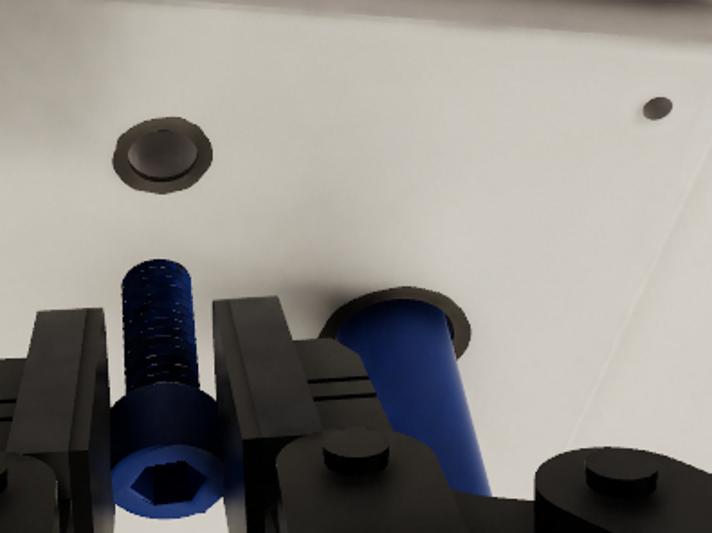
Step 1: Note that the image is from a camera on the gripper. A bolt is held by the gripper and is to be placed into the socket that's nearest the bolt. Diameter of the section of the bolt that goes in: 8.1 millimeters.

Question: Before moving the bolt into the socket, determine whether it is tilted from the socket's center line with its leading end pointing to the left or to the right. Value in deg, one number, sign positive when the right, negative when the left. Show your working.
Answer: Leading end at (156, 281)
20 mm back along its center line: (164, 417)
If it were straight, that would be at (164, 418)
The difference has a component of 0.2 px to the left
At about 9.45 px/mm, that's 0.2 / 9.45 = 0.0 mm
Its tail end leans asin(0.0 / 20) = 0° that way
=> 0
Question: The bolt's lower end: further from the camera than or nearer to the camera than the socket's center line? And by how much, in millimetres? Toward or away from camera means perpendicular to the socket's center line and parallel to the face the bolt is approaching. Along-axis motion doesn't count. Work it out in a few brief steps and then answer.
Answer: Leading end at (156, 281), socket at (162, 156)
Gap along the axis ≈ 19.9 mm
Pushed straight in, it lands at (149, 166)
Its miss has a component of 9.3 px further from the camera
Scale that way ≈ 5.9 px/mm
Offset = 9.3 / 5.9 = 1.6 mm
=> 1.6 mm further
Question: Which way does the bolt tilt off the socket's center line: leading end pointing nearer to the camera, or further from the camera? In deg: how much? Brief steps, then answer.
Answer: Leading end at (156, 281)
20 mm back along its center line: (164, 417)
If it were straight, that would be at (164, 418)
The difference has a component of 0.4 px nearer to the camera
At about 6.04 px/mm, that's 0.4 / 6.04 = 0.1 mm
Its tail end leans asin(0.1 / 20) = 0° that way
=> 0 degrees
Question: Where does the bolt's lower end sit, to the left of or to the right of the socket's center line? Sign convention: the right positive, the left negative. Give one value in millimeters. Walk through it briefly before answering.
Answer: Leading end at (156, 281), socket at (162, 156)
Gap along the axis ≈ 19.9 mm
Pushed straight in, it lands at (149, 166)
Its miss has a component of 14.6 px to the left
Scale that way ≈ 7.9 px/mm
Offset = 14.6 / 7.9 = 1.8 mm
=> -1.8
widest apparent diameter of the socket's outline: 70 px
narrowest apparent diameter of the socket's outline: 52 px
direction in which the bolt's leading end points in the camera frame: [-0.06, -0.62, 0.78]
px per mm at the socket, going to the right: 7.9
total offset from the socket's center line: 2.4 mm
